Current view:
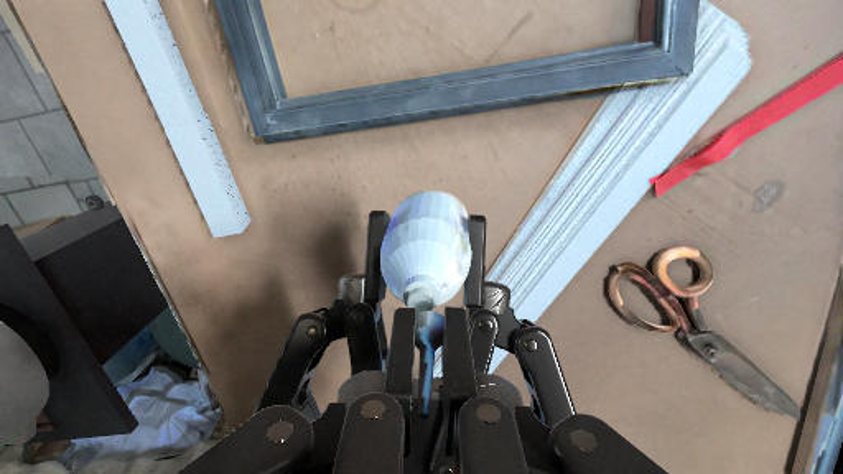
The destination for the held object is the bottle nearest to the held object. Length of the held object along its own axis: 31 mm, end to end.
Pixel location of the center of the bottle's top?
[420, 303]
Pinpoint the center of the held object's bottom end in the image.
[428, 324]
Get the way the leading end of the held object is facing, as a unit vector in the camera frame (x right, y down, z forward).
[0.07, -0.58, 0.81]
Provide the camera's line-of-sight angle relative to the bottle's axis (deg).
34
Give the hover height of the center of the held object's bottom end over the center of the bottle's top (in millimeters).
6.9
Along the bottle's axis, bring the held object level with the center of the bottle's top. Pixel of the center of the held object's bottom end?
[429, 312]
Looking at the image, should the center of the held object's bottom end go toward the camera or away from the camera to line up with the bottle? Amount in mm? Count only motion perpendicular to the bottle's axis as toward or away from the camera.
3.1 mm toward
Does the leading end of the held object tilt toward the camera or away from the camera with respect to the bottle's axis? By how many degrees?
11° toward
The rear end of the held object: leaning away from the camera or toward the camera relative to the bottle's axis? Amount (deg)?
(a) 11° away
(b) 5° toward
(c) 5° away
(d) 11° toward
a
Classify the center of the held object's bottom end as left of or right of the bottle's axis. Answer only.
Right
